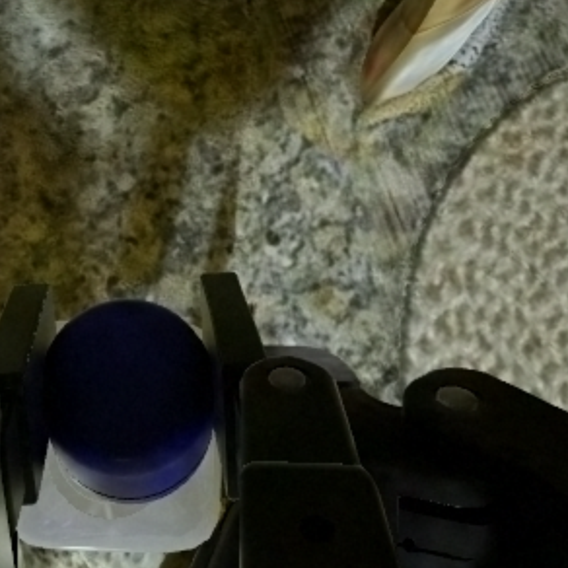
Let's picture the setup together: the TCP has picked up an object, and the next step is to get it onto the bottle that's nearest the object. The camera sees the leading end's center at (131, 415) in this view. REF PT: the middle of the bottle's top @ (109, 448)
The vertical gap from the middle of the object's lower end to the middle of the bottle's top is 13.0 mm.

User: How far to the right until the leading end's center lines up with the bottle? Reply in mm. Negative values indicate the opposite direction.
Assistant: -4.3
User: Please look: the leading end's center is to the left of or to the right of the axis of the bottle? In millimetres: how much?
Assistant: 4.3 mm right
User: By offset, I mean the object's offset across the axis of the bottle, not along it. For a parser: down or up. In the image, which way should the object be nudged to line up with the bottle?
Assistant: down
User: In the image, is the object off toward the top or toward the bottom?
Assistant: Top
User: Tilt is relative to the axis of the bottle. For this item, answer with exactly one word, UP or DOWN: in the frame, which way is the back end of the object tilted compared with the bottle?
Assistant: UP
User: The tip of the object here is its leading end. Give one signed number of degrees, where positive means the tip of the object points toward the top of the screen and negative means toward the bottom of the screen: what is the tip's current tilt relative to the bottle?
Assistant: -23
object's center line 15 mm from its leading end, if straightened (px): (133, 421)
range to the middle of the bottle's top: 14.4 cm
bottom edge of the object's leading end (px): (129, 505)
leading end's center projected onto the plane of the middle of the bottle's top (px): (130, 410)
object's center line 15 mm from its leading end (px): (125, 384)
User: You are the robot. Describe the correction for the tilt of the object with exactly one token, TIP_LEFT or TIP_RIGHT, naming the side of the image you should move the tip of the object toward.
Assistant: TIP_LEFT
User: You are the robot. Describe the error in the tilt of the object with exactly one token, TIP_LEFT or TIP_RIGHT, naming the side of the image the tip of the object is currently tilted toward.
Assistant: TIP_RIGHT
